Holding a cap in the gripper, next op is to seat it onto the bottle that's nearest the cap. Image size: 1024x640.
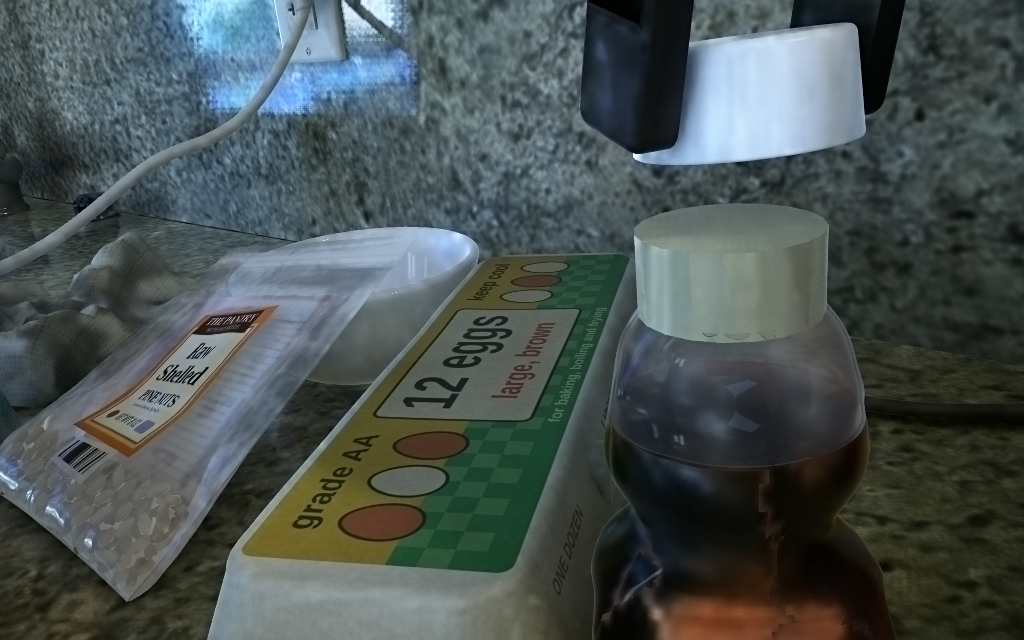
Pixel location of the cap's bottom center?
(745, 144)
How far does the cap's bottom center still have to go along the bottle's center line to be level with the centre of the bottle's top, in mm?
14.6 mm
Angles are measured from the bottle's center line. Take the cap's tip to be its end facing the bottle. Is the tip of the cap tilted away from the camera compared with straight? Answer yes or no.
no
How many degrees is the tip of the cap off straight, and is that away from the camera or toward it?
3°, toward the camera
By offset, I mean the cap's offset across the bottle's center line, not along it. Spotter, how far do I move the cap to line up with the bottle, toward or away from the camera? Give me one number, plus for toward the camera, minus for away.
+2.4 mm
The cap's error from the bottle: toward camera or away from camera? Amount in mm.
Away from camera, 2.4 mm.
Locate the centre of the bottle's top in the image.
(728, 226)
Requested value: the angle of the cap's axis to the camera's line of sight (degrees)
83°
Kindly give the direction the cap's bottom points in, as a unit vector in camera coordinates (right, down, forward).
[0.14, 0.95, 0.28]
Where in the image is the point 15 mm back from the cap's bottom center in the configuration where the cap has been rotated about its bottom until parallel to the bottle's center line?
(745, 60)
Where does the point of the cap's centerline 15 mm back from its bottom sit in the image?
(740, 60)
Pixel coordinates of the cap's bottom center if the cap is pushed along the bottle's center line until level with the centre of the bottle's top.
(746, 222)
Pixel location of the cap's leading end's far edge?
(745, 131)
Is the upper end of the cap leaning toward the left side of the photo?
Yes
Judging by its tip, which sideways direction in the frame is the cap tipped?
Right
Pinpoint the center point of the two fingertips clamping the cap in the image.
(729, 122)
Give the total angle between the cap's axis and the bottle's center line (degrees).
4°
